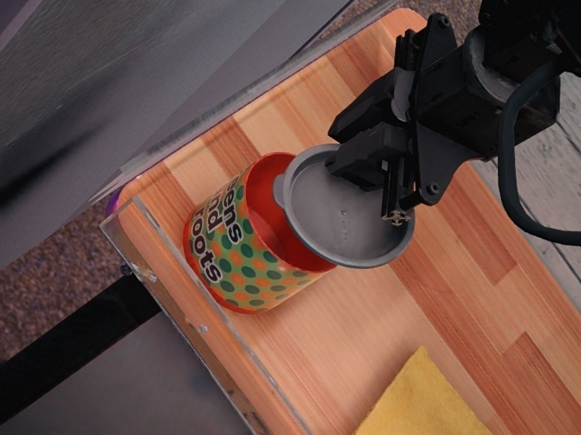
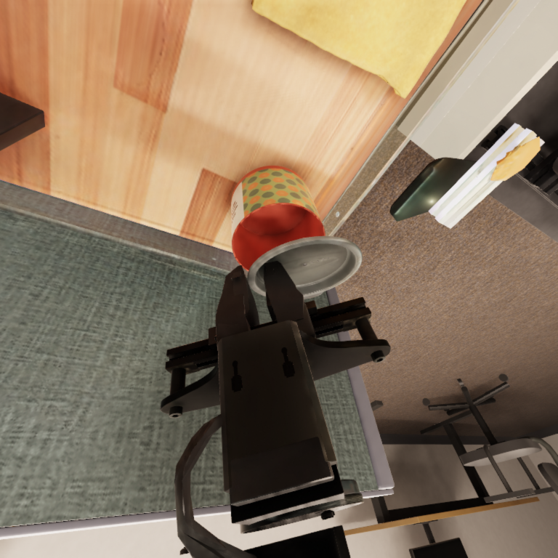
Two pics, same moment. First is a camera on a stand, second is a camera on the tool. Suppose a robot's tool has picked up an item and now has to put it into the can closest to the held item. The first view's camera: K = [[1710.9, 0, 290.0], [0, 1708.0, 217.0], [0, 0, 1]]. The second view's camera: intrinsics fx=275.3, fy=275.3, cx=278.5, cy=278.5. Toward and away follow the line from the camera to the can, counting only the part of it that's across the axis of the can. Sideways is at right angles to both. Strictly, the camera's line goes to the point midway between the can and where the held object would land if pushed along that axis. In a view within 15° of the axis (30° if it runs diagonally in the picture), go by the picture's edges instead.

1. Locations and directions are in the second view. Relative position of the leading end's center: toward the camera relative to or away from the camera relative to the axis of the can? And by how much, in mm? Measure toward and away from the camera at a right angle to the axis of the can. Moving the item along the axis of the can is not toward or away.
Toward, 5.4 mm

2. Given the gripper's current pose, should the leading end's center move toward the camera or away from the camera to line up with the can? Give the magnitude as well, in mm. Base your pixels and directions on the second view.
Away, 5.4 mm

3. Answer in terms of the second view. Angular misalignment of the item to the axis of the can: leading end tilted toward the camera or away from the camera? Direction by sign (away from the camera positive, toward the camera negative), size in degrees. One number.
-16

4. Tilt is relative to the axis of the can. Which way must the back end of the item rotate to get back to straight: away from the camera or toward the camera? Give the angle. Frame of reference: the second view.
Toward the camera, 16°

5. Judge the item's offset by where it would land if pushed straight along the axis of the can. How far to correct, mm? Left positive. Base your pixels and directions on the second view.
11.5 mm

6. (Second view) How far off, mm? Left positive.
-11.5 mm
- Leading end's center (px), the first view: [344, 211]
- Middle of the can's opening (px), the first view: [298, 211]
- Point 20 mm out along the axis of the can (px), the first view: [323, 194]
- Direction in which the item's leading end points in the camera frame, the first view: [-0.34, 0.50, 0.80]
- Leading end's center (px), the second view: [302, 264]
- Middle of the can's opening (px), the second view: [279, 245]
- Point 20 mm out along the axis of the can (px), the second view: [283, 265]
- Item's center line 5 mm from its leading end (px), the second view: [304, 271]
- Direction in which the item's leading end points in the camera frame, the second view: [-0.17, -0.87, 0.46]
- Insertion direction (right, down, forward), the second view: [-0.13, -0.71, 0.69]
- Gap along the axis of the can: 28.8 mm
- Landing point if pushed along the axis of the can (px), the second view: [294, 234]
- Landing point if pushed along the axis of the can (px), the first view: [307, 236]
